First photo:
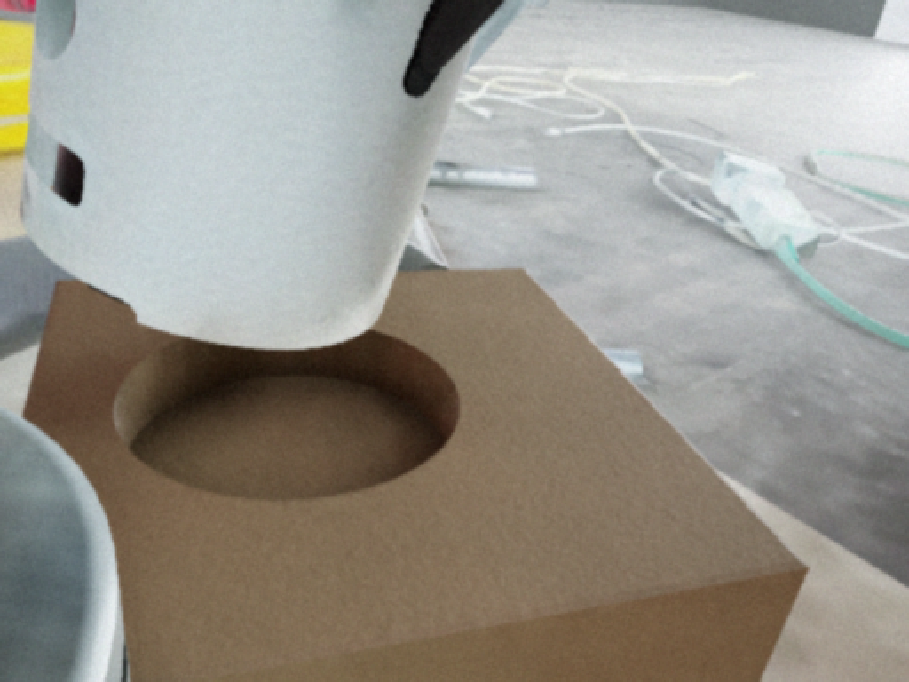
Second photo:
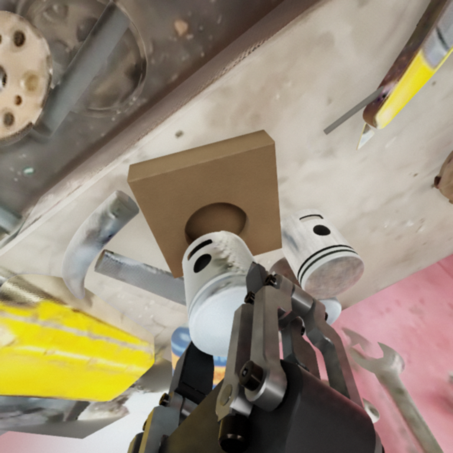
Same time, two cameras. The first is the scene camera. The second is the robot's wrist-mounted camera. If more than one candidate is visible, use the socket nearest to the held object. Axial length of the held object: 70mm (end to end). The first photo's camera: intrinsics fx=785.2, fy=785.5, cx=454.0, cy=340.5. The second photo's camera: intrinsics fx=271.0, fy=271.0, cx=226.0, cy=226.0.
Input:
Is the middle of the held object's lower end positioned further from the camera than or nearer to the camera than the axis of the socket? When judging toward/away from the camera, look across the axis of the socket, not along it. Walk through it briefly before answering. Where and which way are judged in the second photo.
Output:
The second photo: leading end at (216, 261), socket at (218, 231)
The first photo: leading end at (217, 260), socket at (295, 394)
Let g be the gap along the axis, d the offset away from the second photo's camera, and s the offset to the right in the second photo
s ≈ -7.6 mm
In the second photo it looks 23.3 mm out along the axis: 0.65 g + 0.76 d + 0.02 s = 23.3
In the first photo it looks 21.8 mm out along the axis: 0.84 g - 0.07 d - 0.53 s = 21.8
Solving: g = 22.1 mm, d = 11.9 mm
=> further
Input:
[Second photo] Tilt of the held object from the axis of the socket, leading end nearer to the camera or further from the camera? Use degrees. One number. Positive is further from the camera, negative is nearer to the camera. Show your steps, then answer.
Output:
If it were straight, the held object would be seen about 46° from end-on
It's seen about 35° from end-on
Its tail end leans 46 - 35 = 11° nearer to the camera, so its leading end points further from the camera
=> +11
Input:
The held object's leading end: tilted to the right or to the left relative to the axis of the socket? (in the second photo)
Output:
left
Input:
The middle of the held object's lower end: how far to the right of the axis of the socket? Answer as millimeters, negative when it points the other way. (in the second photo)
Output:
-7.6
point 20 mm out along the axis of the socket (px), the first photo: (297, 290)
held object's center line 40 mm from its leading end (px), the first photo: (267, 11)
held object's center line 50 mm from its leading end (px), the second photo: (230, 303)
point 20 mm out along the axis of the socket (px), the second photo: (222, 246)
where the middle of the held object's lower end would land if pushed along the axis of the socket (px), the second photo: (212, 243)
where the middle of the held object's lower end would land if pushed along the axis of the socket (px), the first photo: (221, 375)
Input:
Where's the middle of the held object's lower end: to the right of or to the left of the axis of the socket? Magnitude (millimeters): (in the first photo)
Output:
left, 12.6 mm
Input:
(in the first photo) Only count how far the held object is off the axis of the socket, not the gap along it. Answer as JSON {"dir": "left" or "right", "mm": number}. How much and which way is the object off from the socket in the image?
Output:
{"dir": "left", "mm": 12.6}
